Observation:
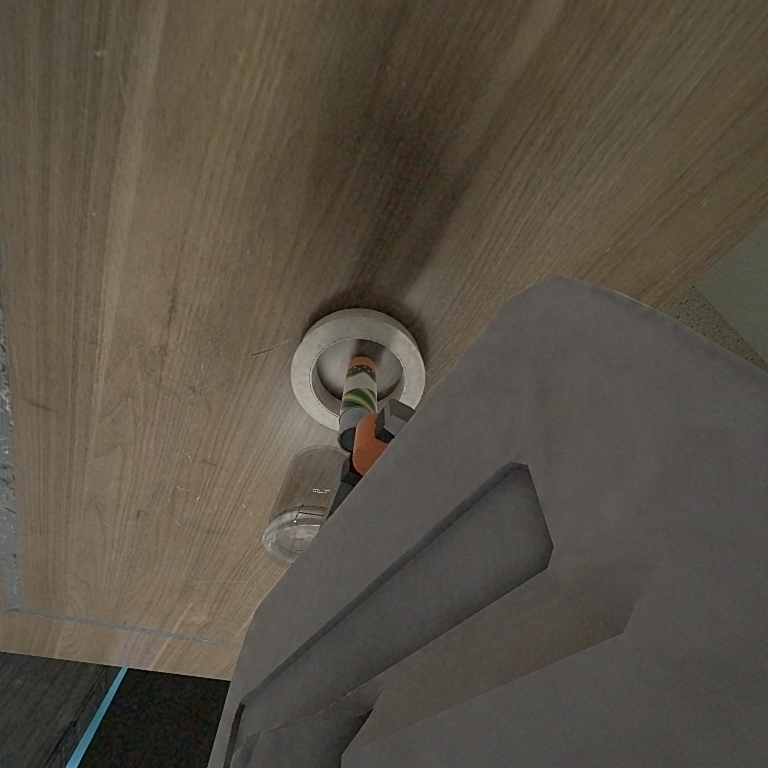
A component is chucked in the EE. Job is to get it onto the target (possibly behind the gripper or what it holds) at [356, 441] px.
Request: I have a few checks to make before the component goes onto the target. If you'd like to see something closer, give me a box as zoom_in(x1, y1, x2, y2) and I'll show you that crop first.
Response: zoom_in(310, 330, 460, 480)
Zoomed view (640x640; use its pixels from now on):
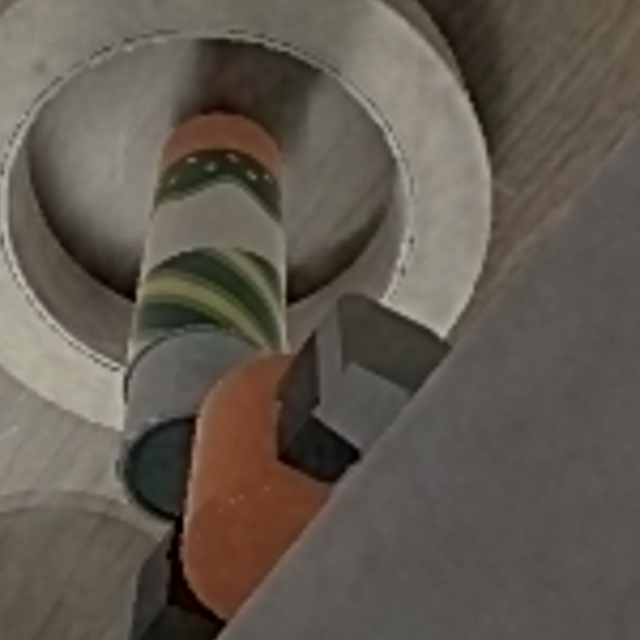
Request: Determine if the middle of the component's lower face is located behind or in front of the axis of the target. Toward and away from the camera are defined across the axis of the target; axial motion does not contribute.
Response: In front
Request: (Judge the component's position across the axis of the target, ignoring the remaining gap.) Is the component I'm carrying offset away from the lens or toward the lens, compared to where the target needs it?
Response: It's offset toward the lens.
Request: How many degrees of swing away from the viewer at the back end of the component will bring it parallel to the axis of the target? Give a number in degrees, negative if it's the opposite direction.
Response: 2
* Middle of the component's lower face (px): (295, 433)
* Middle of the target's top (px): (199, 474)
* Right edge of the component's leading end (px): (392, 436)
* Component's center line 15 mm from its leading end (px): (293, 508)
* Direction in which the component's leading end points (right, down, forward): [0.00, -0.48, 0.88]
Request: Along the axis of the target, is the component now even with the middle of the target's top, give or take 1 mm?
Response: No
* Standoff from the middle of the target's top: 0.007 m
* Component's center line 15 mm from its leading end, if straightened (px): (297, 511)
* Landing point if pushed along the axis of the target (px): (293, 398)
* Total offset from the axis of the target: 0.020 m
